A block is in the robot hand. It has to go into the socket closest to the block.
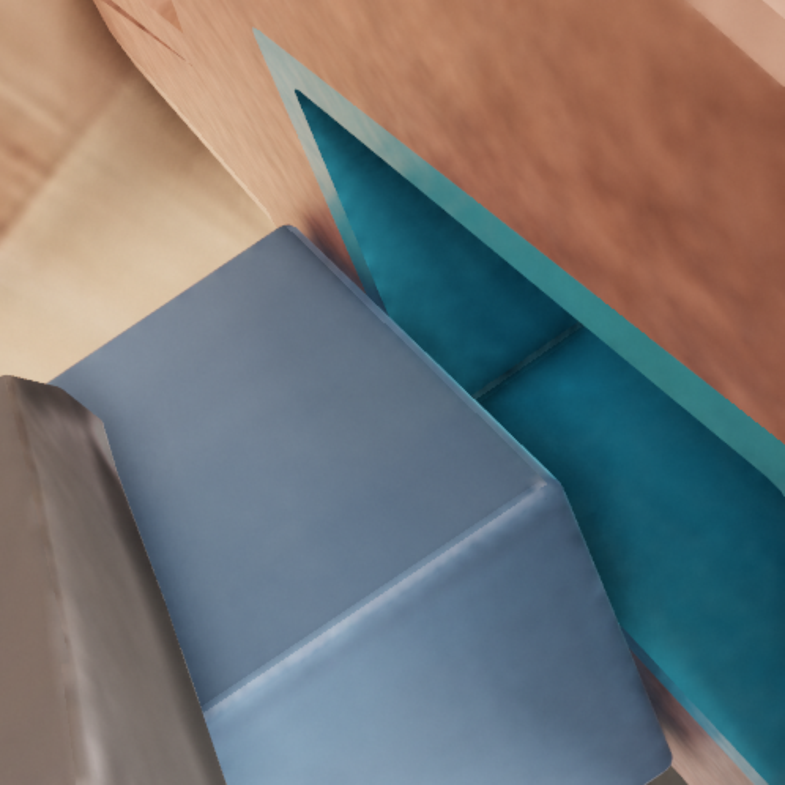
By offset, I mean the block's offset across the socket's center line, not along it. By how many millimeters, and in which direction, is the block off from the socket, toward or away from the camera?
18 mm away from the camera
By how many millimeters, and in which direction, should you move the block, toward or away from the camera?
18 mm toward the camera
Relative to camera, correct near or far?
Near
